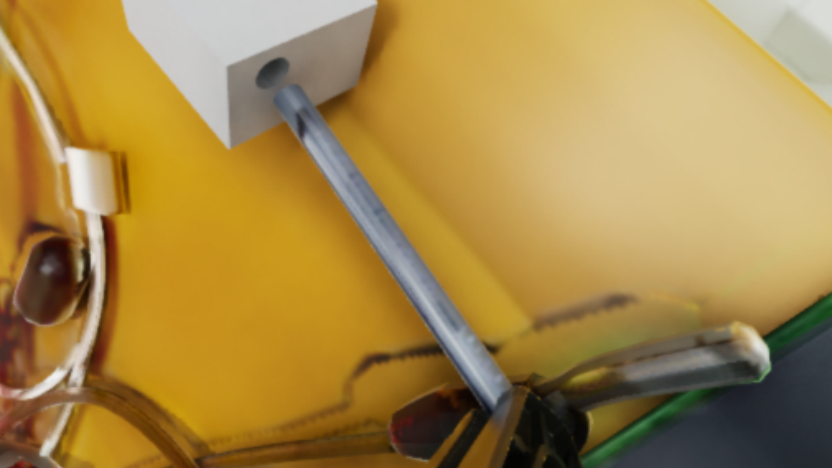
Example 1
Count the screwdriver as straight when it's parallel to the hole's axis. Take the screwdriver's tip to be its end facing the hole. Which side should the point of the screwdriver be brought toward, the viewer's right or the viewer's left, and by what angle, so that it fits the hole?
The viewer's left, 6°
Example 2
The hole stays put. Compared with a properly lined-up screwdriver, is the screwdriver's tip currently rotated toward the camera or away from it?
The tip is rotated 2° toward the camera.
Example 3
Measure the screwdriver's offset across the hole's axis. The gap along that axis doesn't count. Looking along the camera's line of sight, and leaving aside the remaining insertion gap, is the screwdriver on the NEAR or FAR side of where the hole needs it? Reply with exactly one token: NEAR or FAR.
FAR
